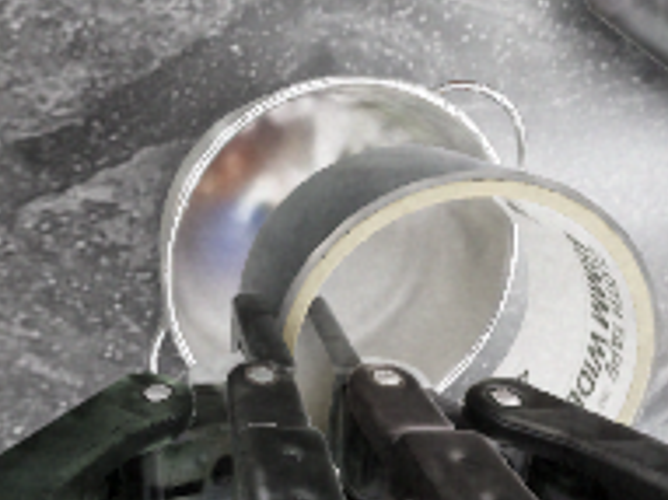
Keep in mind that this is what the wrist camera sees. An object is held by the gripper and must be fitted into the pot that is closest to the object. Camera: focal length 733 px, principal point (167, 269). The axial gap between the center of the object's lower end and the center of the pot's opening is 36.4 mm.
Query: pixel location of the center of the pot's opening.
(346, 267)
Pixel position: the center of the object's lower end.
(392, 301)
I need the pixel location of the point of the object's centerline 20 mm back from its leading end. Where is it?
(418, 325)
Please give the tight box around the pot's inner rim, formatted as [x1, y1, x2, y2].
[172, 85, 511, 428]
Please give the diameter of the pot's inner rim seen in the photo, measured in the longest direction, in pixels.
359
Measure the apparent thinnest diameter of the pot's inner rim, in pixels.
321
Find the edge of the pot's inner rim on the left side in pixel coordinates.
(170, 274)
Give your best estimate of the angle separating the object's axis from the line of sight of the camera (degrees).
25.9
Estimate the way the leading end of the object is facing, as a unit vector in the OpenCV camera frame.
[-0.03, -0.27, 0.96]
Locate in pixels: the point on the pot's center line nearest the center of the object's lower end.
(395, 301)
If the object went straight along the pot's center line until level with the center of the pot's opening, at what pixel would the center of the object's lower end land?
(344, 267)
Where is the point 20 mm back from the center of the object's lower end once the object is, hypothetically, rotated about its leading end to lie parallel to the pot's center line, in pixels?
(427, 325)
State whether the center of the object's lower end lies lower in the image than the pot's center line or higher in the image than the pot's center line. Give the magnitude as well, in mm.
0.1 mm higher
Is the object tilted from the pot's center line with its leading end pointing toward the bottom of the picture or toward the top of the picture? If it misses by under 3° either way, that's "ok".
ok
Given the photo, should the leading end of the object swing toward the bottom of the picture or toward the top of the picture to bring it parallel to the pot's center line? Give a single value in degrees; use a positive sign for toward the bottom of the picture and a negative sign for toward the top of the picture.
0.4
